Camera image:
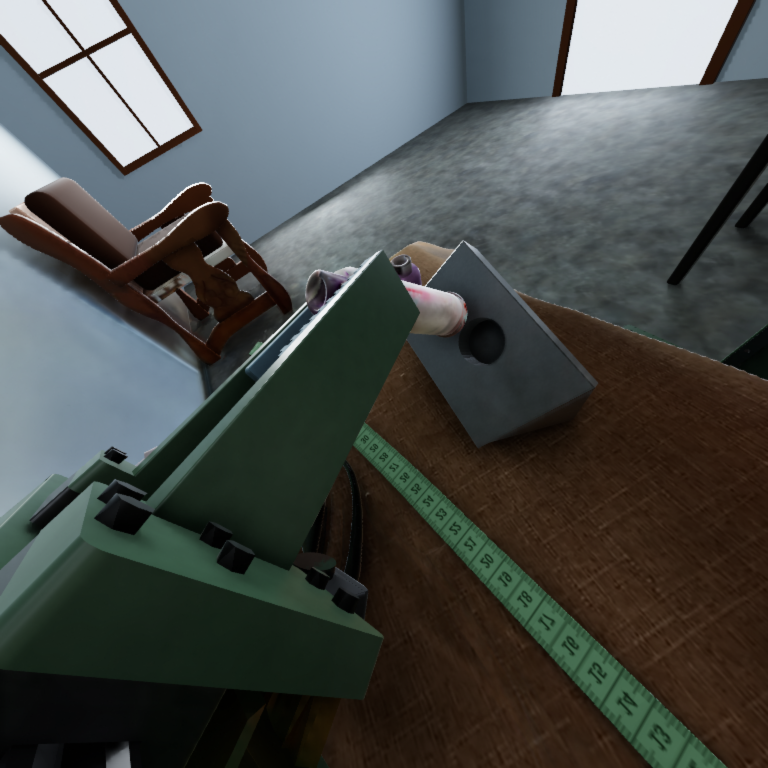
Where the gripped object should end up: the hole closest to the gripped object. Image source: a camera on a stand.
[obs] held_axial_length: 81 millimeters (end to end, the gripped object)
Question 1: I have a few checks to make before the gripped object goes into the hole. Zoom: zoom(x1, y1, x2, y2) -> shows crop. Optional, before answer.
zoom(380, 260, 530, 410)
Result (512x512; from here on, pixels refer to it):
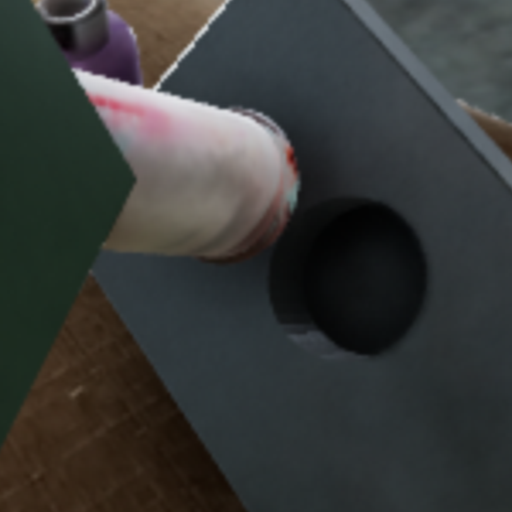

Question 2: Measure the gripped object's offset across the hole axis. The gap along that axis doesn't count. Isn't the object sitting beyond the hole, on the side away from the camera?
Yes

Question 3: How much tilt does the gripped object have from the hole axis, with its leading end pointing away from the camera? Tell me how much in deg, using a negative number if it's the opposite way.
0
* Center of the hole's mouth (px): (342, 279)
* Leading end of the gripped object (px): (229, 188)
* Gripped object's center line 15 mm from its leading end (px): (178, 177)
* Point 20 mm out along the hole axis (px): (284, 278)
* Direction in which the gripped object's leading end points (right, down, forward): [0.68, -0.09, 0.73]
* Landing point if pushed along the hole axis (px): (263, 194)
